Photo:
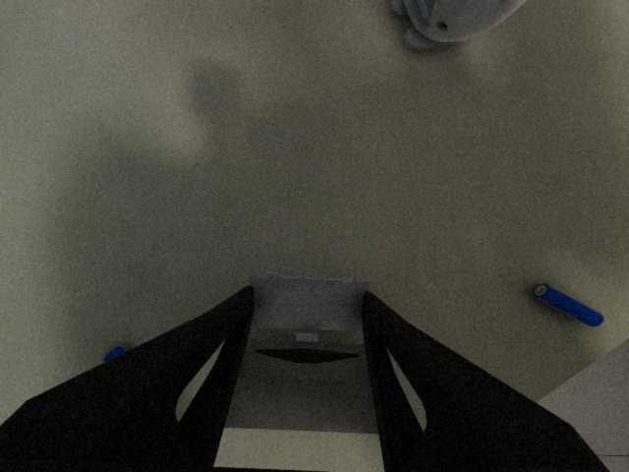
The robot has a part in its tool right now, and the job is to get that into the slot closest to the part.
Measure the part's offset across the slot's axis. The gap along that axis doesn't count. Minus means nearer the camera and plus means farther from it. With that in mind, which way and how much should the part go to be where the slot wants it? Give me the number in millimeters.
+10.1 mm
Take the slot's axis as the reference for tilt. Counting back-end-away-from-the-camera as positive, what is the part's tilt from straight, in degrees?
-5 degrees
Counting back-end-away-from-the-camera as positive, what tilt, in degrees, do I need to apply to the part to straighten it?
5 degrees
